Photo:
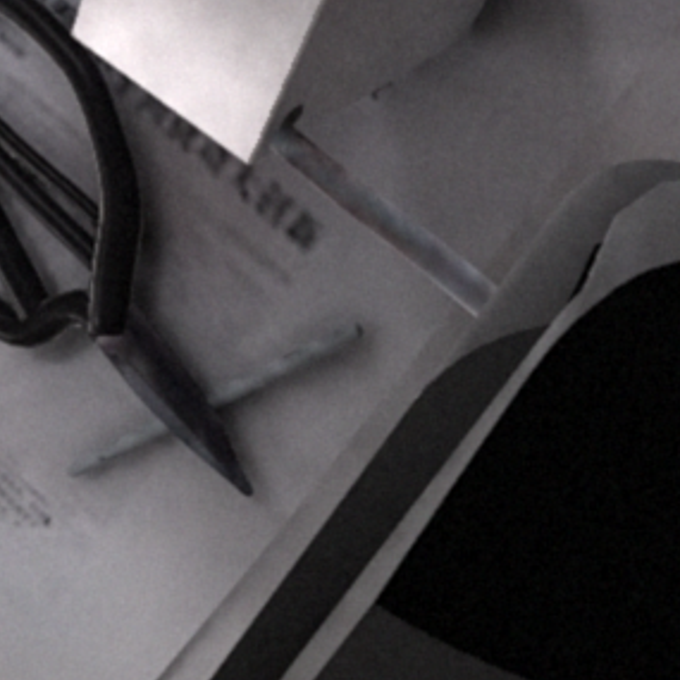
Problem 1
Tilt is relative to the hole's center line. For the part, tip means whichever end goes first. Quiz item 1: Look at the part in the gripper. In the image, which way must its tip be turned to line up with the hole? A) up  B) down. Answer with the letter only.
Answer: B
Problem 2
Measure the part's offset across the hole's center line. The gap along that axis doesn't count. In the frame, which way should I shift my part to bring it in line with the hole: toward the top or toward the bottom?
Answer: top
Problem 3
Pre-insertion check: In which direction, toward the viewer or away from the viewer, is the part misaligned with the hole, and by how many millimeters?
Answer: Toward the viewer, 2.7 mm
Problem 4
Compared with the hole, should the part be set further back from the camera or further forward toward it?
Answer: Further back
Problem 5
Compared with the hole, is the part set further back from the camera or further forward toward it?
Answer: Further forward
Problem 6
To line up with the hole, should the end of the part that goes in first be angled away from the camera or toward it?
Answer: toward
